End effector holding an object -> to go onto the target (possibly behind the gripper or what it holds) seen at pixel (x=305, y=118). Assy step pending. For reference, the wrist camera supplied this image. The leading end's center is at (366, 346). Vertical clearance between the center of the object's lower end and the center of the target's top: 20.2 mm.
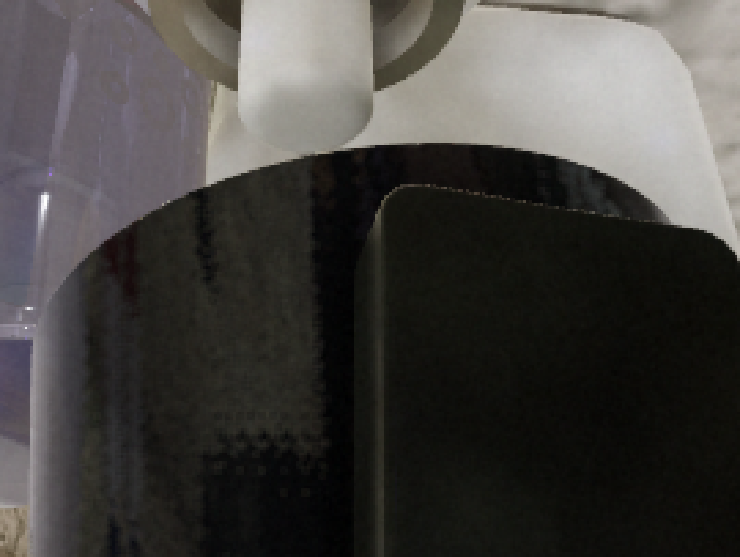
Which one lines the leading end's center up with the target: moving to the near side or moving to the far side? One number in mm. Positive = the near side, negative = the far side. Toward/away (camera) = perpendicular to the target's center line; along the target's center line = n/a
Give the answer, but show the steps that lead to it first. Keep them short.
Leading end at (366, 346), target at (305, 118)
Gap along the axis ≈ 20.2 mm
Pushed straight on, it lands at (360, 145)
Its miss has a component of 27.5 px to the far side
Scale that way ≈ 6.95 px/mm
Offset = 27.5 / 6.95 = 4.0 mm
Answer: 4.0

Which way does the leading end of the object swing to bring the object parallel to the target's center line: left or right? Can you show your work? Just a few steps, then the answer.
Leading end at (366, 346)
10 mm back along its center line: (385, 464)
If it were straight, that would be at (370, 466)
The difference has a component of 15.4 px right
At about 13.37 px/mm, that's 15.4 / 13.37 = 1.2 mm
Its rear end leans asin(1.2 / 10) = 7° that way, so its leading end points left
Answer: Right

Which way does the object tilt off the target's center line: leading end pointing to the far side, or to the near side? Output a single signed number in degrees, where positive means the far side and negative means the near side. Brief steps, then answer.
Leading end at (366, 346)
10 mm back along its center line: (385, 464)
If it were straight, that would be at (370, 466)
The difference has a component of 1.0 px to the near side
At about 5.46 px/mm, that's 1.0 / 5.46 = 0.2 mm
Its rear end leans asin(0.2 / 10) = 1° that way, so its leading end points to the far side
Answer: 1

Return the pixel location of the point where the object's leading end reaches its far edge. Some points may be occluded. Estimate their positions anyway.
(363, 482)

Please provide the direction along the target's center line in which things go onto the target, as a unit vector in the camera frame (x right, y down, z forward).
[-0.01, -0.78, 0.62]

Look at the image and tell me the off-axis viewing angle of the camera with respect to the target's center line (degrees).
51

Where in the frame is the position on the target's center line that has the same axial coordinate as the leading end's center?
(305, 322)
